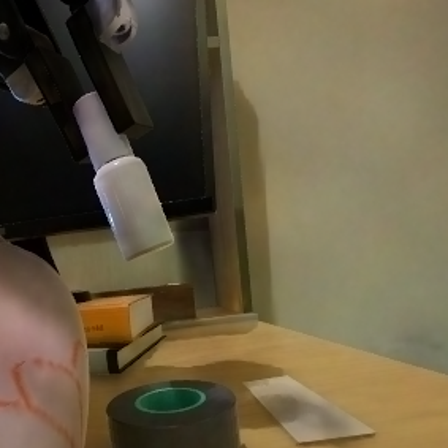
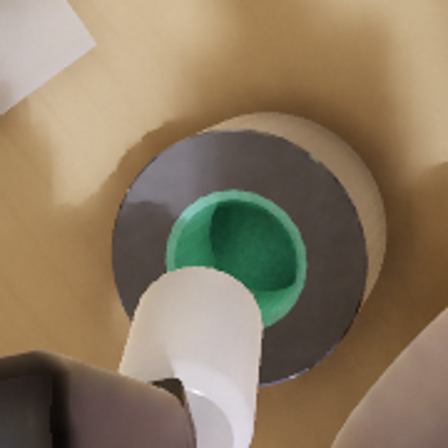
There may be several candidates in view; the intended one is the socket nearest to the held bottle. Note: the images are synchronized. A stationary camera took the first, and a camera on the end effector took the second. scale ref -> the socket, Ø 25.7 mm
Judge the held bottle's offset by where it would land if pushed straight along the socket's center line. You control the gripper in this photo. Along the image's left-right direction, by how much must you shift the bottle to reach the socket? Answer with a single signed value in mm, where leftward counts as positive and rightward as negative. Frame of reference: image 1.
-1.2 mm
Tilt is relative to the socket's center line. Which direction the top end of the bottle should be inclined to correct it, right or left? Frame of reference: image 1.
It should be inclined to the right.
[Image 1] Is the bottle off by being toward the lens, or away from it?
Toward the lens, 9.1 mm.
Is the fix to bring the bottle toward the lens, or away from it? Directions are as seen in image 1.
Away from the lens, 9.1 mm.
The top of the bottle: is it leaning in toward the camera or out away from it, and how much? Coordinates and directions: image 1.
In toward the camera, 1.7 degrees
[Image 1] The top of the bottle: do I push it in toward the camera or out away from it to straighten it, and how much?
Out away from the camera, 1.7 degrees
